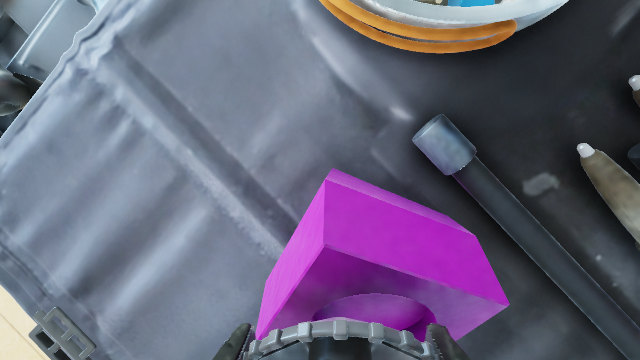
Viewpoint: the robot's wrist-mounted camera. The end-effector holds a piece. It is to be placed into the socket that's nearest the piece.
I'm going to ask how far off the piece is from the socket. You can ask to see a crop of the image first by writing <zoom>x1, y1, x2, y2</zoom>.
<zoom>190, 10, 540, 360</zoom>
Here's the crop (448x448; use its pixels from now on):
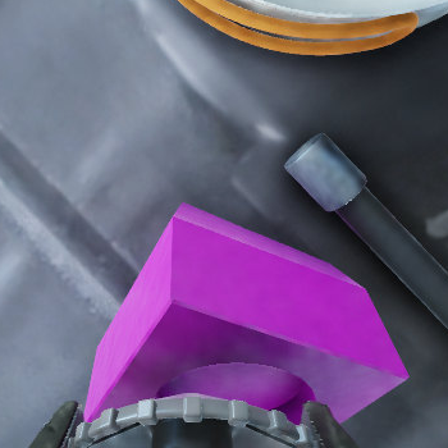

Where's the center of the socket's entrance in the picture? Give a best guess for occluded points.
(233, 409)

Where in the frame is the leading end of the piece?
(191, 404)

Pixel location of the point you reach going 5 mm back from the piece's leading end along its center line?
(191, 425)

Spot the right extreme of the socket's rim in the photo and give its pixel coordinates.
(315, 407)

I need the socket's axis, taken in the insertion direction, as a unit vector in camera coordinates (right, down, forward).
[0.03, -0.60, 0.80]

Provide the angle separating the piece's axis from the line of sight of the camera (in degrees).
64 deg

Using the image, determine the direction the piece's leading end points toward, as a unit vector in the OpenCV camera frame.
[0.03, -0.63, 0.78]

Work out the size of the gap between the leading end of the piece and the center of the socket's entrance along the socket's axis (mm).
6.2 mm

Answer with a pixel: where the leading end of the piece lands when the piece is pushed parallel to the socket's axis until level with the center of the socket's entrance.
(190, 380)

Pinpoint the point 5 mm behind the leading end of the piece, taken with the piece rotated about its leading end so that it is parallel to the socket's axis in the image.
(191, 425)

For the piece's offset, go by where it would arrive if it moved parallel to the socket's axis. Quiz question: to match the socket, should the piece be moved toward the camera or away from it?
Away from it

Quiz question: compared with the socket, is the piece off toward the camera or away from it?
Toward it

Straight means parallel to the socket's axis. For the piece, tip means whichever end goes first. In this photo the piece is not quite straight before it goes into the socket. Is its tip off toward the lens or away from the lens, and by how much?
Toward the lens, 2°

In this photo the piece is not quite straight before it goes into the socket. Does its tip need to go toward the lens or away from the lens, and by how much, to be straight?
Away from the lens, 2°
